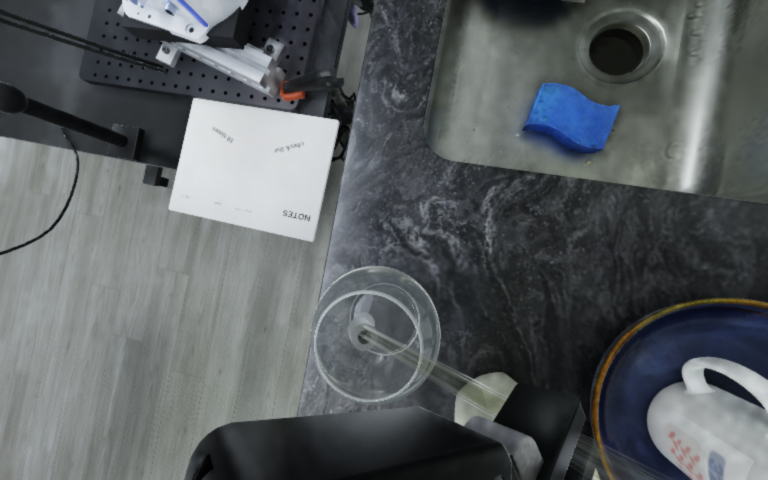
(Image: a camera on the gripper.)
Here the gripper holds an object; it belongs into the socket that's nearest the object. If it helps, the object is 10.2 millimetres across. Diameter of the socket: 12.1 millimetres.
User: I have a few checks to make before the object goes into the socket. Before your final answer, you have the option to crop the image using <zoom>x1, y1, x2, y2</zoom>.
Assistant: <zoom>310, 280, 410, 380</zoom>
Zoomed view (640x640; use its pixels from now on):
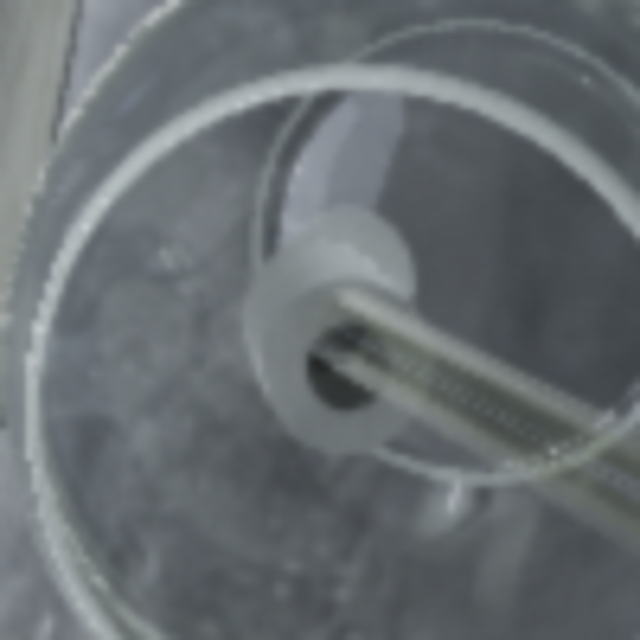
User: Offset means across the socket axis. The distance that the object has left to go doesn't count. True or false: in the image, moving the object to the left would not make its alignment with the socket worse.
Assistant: False
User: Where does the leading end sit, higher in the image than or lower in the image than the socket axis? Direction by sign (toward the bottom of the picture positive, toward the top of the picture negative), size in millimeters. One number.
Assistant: -7.2
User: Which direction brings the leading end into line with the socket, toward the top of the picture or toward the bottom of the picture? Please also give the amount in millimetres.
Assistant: Down, 7.2 mm
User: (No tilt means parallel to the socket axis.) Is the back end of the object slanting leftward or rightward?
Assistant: It slants rightward.
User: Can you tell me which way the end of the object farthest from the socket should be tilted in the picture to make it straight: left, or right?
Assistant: Left
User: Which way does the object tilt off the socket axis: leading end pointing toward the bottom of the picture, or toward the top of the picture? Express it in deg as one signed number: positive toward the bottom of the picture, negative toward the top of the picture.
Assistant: -1.8
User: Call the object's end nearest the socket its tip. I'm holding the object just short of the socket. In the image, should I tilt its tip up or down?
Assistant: Down
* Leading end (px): (343, 327)
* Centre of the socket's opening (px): (349, 366)
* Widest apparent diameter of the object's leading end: 77 px
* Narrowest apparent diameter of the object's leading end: 66 px
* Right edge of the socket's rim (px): (390, 364)
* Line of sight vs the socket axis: 14.1 degrees
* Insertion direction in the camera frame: [-0.20, 0.13, 0.97]
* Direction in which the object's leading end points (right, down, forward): [-0.43, 0.09, 0.90]
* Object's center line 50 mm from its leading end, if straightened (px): (402, 412)
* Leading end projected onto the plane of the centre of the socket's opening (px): (335, 315)
